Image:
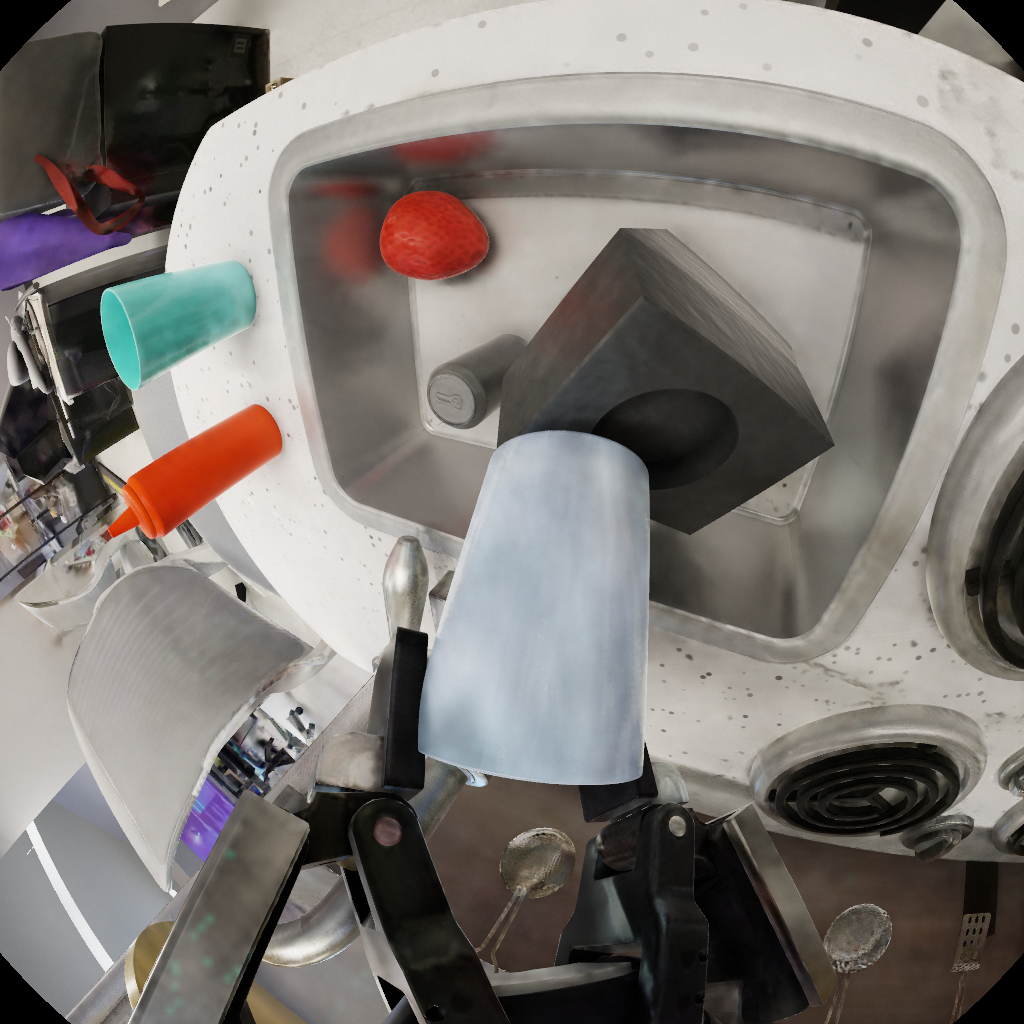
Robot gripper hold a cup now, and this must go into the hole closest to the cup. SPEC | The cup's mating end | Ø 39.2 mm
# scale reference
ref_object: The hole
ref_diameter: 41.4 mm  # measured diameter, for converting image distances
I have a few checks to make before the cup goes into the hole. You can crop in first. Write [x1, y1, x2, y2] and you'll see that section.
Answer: [140, 310, 750, 920]
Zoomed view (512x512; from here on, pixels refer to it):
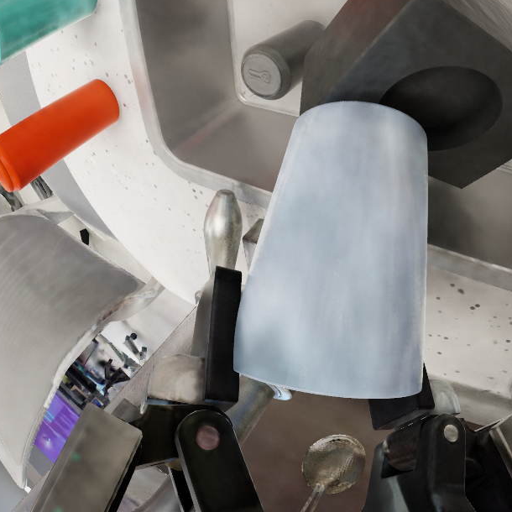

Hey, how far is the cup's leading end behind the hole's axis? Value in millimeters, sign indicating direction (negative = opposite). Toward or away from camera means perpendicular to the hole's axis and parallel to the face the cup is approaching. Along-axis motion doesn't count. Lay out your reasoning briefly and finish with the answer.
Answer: Leading end at (360, 135), hole at (440, 113)
Gap along the axis ≈ 13.1 mm
Pushed straight in, it lands at (359, 101)
Its miss has a component of 21.5 px toward the viewer
Scale that way ≈ 2.13 px/mm
Offset = 21.5 / 2.13 = 10.1 mm
Answer: -10.1

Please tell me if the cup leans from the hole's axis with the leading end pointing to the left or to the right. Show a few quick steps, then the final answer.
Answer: Leading end at (360, 135)
50 mm back along its center line: (337, 318)
If it were straight, that would be at (362, 316)
The difference has a component of 29.9 px to the left
At about 4.23 px/mm, that's 29.9 / 4.23 = 7.1 mm
Its rear end leans asin(7.1 / 50) = 8° that way, so its leading end points to the right
Answer: right

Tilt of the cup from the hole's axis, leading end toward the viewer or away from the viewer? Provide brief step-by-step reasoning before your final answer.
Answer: If it were straight, the cup would be seen about 53° from end-on
It's seen about 62° from end-on
Its rear end leans 62 - 53 = 9° away from the viewer, so its leading end points toward the viewer
Answer: toward

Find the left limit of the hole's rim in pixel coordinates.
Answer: (376, 120)

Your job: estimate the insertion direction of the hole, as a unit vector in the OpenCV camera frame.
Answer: [0.05, -0.85, 0.53]

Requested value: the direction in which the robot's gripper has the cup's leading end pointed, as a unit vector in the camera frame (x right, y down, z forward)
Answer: [0.15, -0.92, 0.37]
